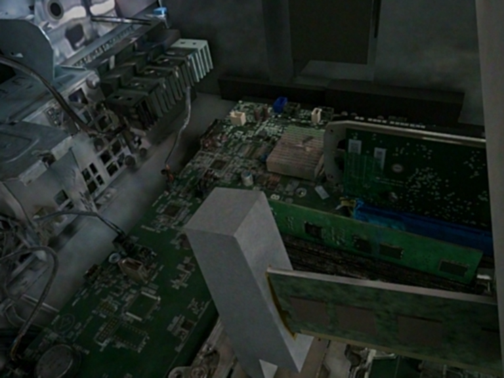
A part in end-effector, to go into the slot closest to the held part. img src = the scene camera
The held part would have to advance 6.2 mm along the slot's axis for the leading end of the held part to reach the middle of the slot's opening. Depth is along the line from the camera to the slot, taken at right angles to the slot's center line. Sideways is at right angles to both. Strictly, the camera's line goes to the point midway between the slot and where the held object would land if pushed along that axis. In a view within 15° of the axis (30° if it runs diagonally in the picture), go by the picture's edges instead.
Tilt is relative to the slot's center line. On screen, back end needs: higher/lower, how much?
Lower, 4°

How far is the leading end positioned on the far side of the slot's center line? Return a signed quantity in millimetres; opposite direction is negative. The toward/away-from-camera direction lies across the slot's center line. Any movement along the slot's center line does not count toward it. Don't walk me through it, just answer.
-15.8

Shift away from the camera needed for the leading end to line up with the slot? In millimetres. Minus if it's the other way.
15.8

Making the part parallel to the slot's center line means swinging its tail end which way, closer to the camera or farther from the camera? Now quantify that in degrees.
Closer, 4°

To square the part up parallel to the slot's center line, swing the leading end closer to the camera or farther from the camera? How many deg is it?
Farther, 4°

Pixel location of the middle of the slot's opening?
(283, 305)

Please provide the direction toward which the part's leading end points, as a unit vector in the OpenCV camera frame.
[-0.89, -0.03, 0.46]

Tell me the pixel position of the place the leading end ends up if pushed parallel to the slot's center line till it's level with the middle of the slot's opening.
(263, 297)

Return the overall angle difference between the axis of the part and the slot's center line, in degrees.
6°
